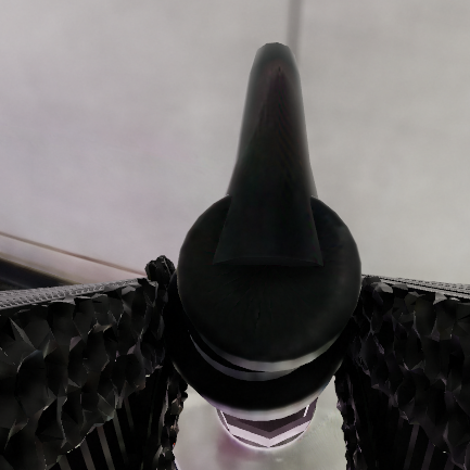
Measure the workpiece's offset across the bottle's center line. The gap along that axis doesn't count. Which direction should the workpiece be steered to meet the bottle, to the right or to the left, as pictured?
It should be steered to the right.

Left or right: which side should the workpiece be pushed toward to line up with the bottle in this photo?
right

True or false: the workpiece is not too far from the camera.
False

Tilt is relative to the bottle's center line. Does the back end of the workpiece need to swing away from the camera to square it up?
Yes
